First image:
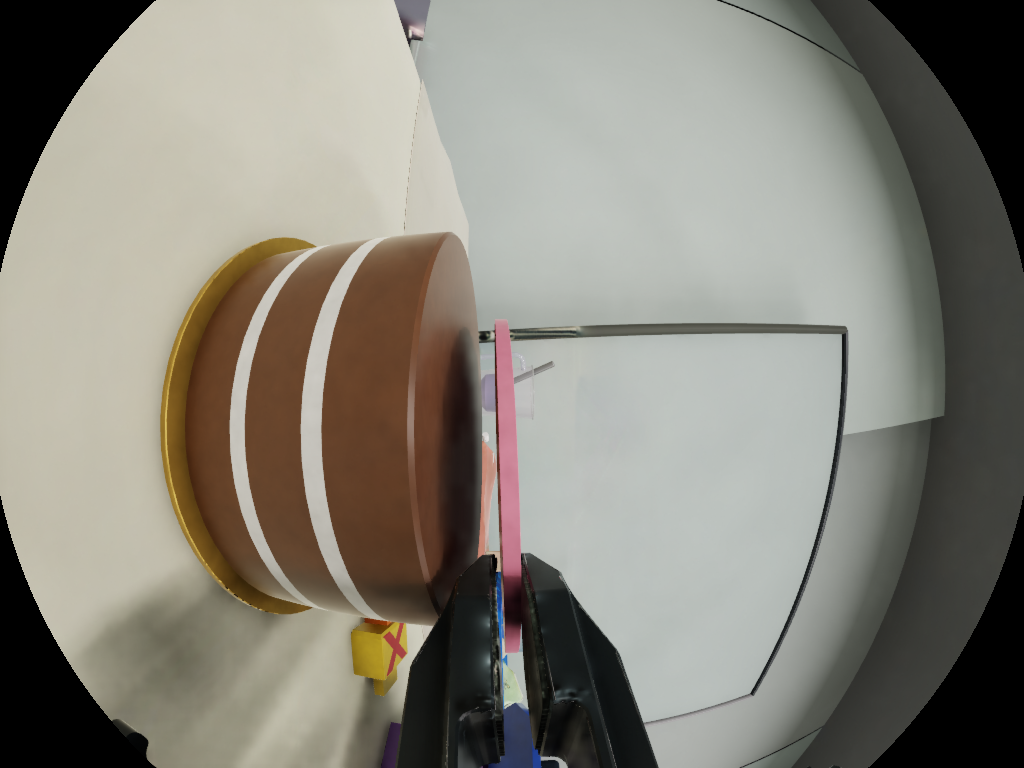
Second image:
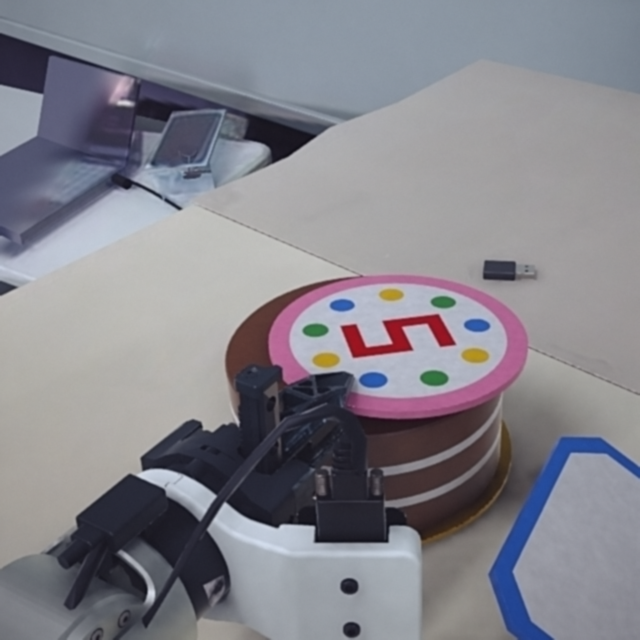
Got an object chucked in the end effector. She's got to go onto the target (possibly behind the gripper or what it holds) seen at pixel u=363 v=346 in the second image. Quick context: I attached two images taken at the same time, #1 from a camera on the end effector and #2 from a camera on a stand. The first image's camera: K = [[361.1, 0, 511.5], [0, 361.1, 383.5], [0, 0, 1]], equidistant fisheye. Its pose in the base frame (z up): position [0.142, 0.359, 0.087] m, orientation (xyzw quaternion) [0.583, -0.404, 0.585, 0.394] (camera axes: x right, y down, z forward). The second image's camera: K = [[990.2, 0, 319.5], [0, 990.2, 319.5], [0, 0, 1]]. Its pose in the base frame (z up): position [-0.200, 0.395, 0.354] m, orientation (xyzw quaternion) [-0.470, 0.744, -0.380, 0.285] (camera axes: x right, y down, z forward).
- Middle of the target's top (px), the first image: [465, 429]
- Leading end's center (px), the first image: [498, 486]
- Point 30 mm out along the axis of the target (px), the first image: [546, 428]
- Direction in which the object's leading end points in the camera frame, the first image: [-1.00, 0.02, -0.05]
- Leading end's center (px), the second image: [397, 342]
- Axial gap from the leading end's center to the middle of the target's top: 1.2 cm
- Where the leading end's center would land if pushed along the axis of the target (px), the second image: [397, 361]
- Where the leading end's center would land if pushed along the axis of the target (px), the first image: [467, 486]
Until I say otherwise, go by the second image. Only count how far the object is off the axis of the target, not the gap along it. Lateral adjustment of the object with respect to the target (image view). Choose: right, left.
Left
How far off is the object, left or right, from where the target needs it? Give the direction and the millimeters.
17 mm right
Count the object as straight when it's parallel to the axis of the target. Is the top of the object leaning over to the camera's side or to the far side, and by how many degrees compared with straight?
To the far side, 2.7 degrees.
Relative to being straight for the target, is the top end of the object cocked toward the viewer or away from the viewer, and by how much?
Away from the viewer, 2.7°
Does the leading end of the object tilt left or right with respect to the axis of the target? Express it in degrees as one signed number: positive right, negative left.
-2.0
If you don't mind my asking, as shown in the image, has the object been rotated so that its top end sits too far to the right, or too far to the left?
Its top end sits 2.0° too far to the right.
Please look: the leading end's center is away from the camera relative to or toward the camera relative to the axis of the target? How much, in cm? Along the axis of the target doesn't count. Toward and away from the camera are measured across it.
Toward, 1.4 cm
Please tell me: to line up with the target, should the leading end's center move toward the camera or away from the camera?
Away
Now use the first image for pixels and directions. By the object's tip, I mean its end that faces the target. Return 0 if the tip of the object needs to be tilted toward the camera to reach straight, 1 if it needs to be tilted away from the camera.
1
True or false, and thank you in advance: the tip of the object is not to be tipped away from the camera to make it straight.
False
